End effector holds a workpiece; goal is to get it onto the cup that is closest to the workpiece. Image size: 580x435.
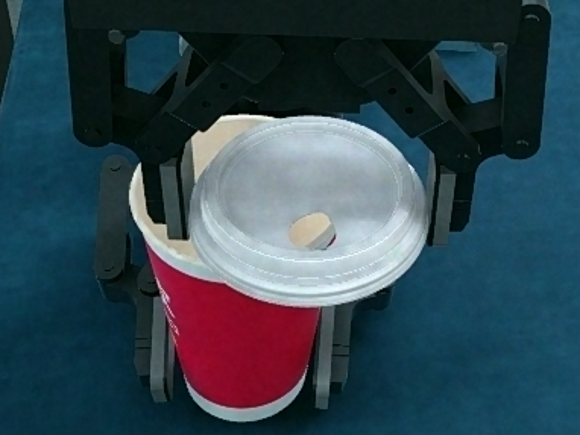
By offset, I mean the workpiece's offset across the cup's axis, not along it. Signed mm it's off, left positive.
-24.1 mm
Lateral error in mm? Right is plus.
24.1 mm
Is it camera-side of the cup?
Yes.
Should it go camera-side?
No.
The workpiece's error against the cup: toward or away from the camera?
Toward
